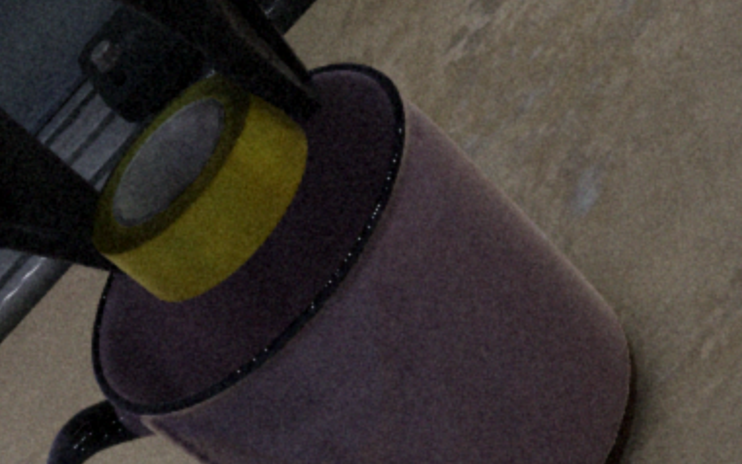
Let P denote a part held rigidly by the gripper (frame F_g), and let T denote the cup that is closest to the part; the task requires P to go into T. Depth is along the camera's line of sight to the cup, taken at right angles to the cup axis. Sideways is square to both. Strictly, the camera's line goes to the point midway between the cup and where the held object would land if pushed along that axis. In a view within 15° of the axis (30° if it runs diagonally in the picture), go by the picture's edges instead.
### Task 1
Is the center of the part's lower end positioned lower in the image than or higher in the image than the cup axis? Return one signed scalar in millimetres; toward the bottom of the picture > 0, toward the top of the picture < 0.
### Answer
-1.6
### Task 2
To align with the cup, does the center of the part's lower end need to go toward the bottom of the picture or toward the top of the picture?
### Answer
Down
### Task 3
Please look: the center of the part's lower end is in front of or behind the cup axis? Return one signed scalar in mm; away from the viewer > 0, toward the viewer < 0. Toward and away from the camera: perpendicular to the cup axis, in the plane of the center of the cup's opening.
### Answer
3.1
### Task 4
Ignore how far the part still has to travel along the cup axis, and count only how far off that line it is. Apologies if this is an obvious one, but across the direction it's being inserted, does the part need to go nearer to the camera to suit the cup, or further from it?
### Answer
nearer
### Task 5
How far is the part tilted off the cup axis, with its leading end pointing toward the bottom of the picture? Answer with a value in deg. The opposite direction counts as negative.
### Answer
0
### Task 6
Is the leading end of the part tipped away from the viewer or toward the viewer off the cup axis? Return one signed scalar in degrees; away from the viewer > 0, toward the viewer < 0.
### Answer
-1
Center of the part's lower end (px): (226,210)
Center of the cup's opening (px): (241,233)
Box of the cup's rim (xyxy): [101, 74, 395, 404]
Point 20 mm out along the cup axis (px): (175,178)
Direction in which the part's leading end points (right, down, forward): [0.68, 0.57, 0.46]
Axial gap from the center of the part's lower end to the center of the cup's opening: 4.7 mm
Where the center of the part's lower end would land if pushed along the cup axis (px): (241,223)
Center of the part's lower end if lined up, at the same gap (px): (226,220)
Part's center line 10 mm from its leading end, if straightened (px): (193,182)
